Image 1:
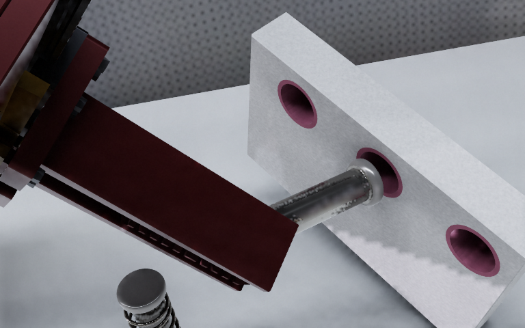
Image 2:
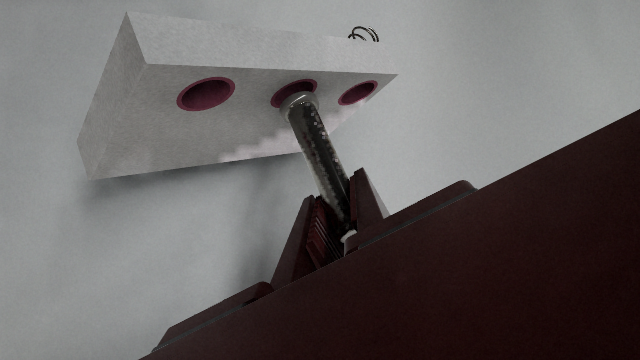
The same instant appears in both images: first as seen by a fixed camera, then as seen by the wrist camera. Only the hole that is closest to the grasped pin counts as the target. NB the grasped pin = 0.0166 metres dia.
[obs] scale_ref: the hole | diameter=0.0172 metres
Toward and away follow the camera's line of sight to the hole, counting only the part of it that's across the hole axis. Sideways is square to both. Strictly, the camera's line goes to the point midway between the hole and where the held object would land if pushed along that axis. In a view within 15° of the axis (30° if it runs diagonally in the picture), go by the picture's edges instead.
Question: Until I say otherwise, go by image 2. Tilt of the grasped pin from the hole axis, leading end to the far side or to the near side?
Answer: far side
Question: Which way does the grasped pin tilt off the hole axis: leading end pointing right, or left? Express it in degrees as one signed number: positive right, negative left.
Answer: 1
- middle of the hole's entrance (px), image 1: (378, 172)
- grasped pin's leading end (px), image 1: (368, 180)
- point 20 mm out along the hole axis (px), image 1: (338, 206)
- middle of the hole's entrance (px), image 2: (294, 94)
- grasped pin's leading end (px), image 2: (298, 104)
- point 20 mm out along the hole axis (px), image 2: (313, 136)
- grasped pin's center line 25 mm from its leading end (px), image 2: (319, 154)
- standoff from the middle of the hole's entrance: 0.005 m
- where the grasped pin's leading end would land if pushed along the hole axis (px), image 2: (293, 94)
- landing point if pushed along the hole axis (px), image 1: (378, 172)
